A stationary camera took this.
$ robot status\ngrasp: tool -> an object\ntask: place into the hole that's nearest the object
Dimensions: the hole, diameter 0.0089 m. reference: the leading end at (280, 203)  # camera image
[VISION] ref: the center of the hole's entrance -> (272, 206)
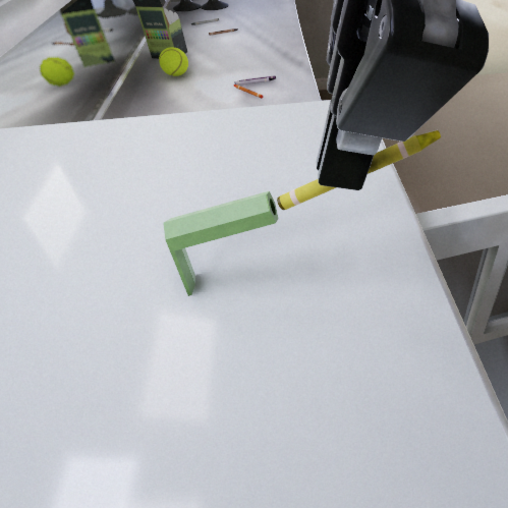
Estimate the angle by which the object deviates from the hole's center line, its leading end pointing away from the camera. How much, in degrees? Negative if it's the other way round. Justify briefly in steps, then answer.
If it were straight, the object would be seen about 79° from end-on
It's seen about 69° from end-on
Its back end leans 79 - 69 = 10° toward the camera, so its leading end points away from the camera
Answer: 10
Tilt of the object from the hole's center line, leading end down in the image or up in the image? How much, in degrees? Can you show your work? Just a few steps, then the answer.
Leading end at (280, 203)
50 mm back along its center line: (369, 164)
If it were straight, that would be at (375, 177)
The difference has a component of 14.0 px up in the image
At about 2.03 px/mm, that's 14.0 / 2.03 = 6.9 mm
Its back end leans asin(6.9 / 50) = 8° that way, so its leading end points down in the image
Answer: down, 8°
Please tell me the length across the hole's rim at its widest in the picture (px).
17 px
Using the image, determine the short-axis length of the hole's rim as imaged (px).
4 px
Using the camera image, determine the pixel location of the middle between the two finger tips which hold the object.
(338, 176)
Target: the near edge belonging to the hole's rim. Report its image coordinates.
(270, 207)
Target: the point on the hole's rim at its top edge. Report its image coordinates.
(270, 198)
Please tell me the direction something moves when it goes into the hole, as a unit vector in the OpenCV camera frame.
[-0.96, 0.26, 0.06]
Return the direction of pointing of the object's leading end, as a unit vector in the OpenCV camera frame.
[-0.90, 0.38, 0.23]
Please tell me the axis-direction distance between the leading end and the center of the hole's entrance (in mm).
4.2 mm
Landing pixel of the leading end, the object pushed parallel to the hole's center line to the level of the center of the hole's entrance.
(272, 206)
